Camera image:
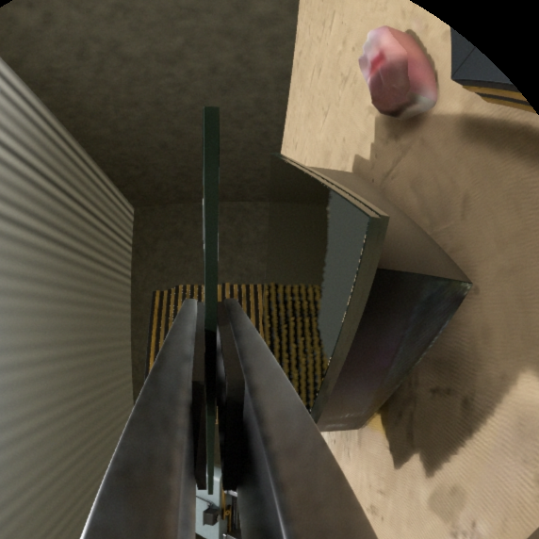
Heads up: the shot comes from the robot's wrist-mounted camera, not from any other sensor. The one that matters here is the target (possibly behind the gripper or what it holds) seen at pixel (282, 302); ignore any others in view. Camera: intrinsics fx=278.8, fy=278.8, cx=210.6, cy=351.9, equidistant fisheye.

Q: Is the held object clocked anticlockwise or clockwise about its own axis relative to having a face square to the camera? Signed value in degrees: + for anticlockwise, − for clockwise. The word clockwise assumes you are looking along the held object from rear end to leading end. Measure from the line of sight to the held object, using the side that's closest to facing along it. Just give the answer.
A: -28
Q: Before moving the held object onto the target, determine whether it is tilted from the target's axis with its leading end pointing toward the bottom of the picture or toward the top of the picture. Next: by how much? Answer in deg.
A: 0°
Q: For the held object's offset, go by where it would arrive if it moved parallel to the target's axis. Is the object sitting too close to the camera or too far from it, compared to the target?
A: Too close
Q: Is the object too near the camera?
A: Yes
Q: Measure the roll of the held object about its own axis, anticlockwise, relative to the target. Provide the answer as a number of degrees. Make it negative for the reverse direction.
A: 4
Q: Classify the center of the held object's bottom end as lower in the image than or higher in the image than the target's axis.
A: higher
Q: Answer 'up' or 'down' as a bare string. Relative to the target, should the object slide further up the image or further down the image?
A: down
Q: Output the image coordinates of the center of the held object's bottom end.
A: [209, 288]
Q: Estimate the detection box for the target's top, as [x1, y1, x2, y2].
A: [261, 152, 371, 482]
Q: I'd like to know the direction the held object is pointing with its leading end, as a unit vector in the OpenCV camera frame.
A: [1.00, -0.02, 0.02]
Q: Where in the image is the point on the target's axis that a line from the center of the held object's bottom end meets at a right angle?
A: [212, 302]
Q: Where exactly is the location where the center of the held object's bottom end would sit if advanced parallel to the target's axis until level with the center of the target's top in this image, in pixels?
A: [287, 288]
